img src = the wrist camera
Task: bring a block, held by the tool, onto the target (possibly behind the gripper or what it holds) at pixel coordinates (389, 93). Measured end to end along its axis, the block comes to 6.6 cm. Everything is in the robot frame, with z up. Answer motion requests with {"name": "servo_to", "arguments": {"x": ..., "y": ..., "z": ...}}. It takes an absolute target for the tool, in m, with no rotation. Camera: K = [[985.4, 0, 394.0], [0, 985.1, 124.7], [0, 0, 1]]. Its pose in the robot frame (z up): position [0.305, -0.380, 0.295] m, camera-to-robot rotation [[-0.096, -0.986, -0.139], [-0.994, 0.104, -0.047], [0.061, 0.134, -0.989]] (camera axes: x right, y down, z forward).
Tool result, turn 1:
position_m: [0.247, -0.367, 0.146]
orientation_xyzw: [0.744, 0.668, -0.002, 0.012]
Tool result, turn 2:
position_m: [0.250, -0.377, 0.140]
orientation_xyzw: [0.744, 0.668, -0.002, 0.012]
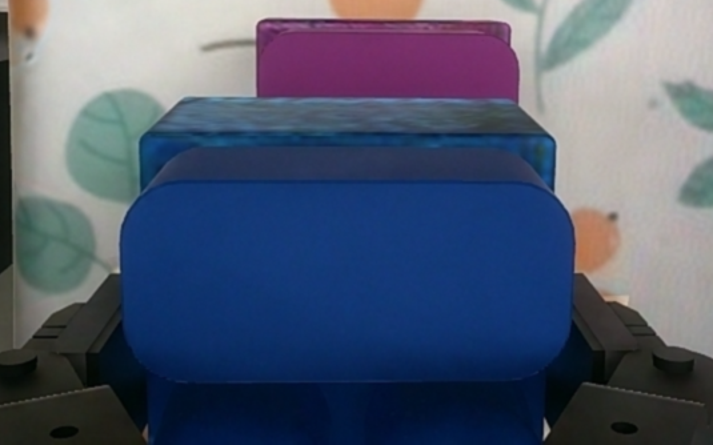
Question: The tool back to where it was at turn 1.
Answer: {"name": "servo_to", "arguments": {"x": 0.247, "y": -0.367, "z": 0.146}}

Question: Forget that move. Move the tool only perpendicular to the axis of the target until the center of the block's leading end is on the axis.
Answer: {"name": "servo_to", "arguments": {"x": 0.277, "y": -0.389, "z": 0.140}}

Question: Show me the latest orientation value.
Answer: [0.744, 0.668, -0.002, 0.012]
